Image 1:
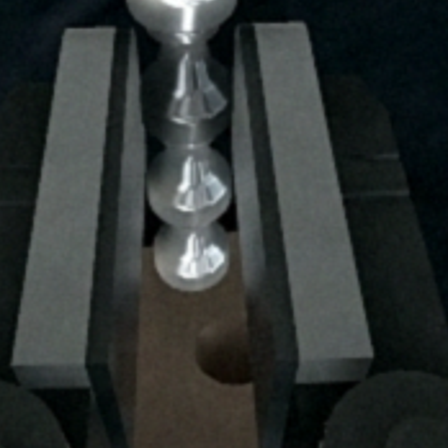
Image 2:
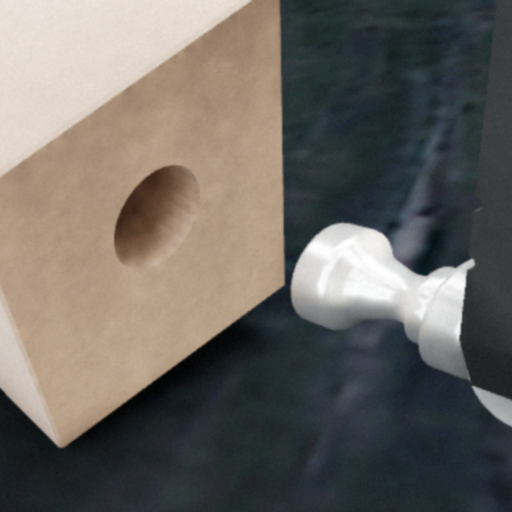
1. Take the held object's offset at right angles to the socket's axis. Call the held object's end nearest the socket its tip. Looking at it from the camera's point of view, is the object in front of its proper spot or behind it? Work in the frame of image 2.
behind
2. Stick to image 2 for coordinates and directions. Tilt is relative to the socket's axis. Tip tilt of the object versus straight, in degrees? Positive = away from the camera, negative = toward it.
+8°
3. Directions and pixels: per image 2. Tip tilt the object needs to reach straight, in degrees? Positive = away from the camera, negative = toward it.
-8°
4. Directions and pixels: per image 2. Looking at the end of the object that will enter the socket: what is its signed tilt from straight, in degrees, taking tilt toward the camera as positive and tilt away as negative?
-8°
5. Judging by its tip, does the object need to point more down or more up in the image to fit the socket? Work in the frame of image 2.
up
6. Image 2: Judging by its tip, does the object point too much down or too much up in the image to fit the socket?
down
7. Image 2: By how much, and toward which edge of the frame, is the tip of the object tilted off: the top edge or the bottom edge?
9° toward the bottom edge
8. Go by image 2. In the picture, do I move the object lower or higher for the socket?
Move it lower in the picture.
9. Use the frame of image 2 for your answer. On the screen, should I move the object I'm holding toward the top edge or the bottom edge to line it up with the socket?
bottom
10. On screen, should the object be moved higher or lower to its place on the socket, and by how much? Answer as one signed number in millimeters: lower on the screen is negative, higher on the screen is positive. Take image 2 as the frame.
-4.5 mm
